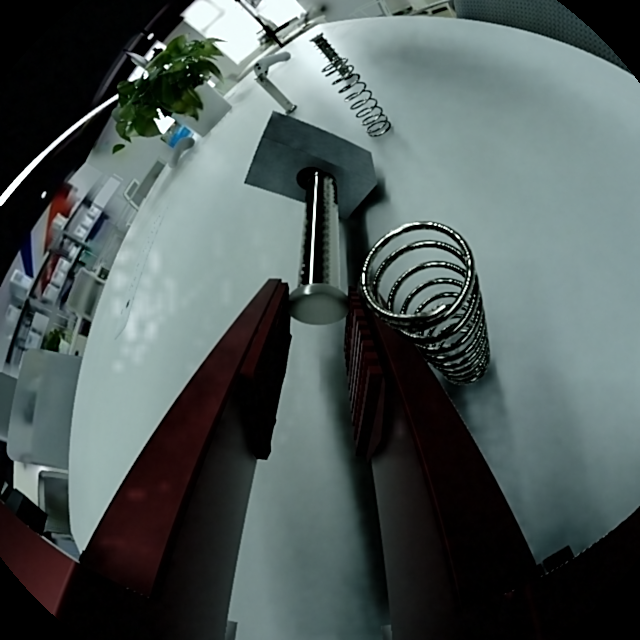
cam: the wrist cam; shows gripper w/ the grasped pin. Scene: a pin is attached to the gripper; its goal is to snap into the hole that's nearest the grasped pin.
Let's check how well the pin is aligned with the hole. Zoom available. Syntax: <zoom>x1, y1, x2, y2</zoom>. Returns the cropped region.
<zoom>230, 140, 390, 300</zoom>
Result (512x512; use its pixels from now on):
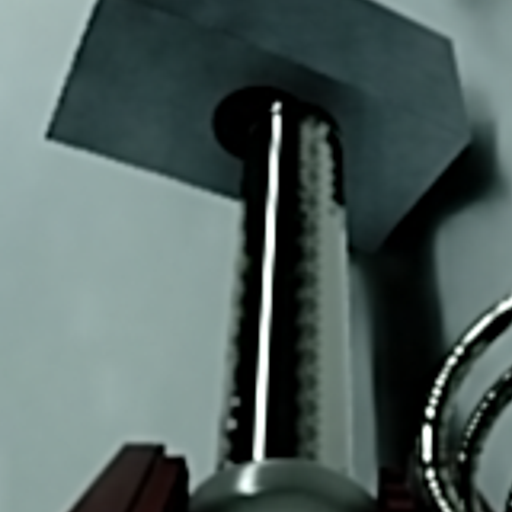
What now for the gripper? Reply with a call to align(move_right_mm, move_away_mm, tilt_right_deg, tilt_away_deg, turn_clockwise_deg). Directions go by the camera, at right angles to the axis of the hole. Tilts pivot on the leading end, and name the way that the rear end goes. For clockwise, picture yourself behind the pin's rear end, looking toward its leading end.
align(-4.2, 0.2, 0, 5, 0)
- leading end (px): (293, 138)
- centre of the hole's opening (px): (261, 125)
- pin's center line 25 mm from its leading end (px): (289, 265)
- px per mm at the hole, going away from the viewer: 6.1
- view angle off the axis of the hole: 37°
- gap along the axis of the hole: 2.5 mm
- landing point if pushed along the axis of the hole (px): (294, 127)
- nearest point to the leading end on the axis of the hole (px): (260, 137)
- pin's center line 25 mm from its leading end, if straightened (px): (286, 279)
